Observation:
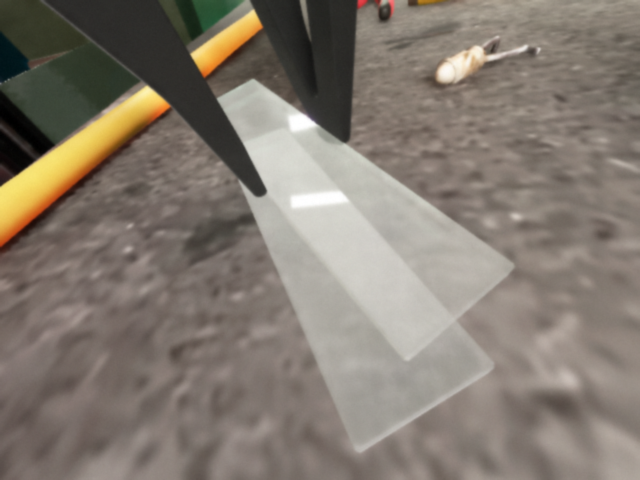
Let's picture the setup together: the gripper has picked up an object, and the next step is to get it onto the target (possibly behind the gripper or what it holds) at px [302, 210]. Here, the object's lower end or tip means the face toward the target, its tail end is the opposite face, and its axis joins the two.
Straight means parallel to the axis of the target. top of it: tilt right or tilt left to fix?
right
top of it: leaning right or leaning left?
left
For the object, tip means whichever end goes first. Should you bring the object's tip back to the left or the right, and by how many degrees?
The left, 4°
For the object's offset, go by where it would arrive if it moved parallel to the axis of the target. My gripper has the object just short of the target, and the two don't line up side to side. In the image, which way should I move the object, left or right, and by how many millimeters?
Left, 2.9 mm
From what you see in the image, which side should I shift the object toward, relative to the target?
The left
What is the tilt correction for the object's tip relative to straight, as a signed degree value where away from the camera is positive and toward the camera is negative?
-8°
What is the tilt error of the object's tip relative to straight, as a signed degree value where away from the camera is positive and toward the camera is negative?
+8°
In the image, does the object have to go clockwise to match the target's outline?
Yes.
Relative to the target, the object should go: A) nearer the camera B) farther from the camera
A
